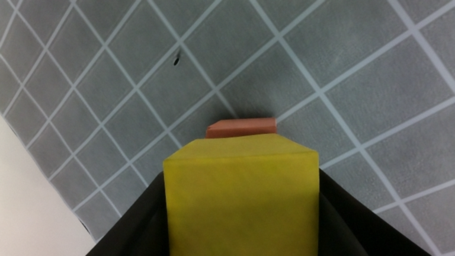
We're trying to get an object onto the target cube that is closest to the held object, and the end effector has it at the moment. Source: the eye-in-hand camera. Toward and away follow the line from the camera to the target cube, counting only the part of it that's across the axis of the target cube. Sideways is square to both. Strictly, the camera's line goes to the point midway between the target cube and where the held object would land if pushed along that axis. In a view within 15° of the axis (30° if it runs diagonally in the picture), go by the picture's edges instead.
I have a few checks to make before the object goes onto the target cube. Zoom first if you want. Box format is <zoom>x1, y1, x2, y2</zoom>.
<zoom>130, 66, 320, 256</zoom>
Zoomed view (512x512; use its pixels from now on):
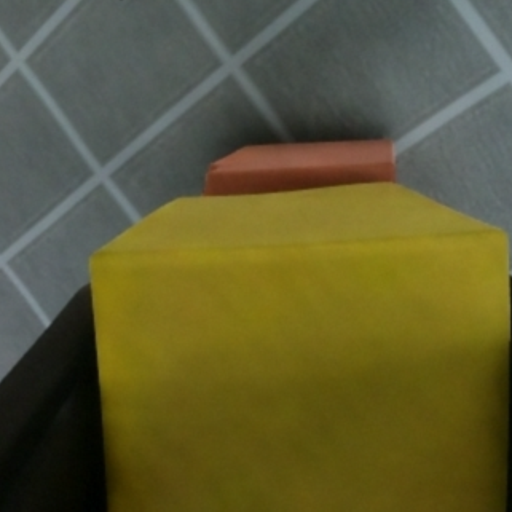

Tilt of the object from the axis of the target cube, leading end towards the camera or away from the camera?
away

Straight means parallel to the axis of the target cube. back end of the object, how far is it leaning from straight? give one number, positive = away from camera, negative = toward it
-12°

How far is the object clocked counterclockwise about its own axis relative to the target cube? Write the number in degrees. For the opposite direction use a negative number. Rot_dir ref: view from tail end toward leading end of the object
-2

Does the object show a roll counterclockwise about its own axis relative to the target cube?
no

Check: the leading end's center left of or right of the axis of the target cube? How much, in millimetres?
right, 1.3 mm
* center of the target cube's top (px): [293, 268]
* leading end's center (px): [288, 297]
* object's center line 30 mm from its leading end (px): [295, 409]
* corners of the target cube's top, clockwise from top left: [184, 173], [395, 161], [406, 367], [208, 355]
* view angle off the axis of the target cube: 26 degrees
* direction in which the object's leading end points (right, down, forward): [0.04, -0.06, 1.00]
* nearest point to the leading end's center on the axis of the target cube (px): [284, 285]
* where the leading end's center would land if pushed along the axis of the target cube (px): [296, 279]
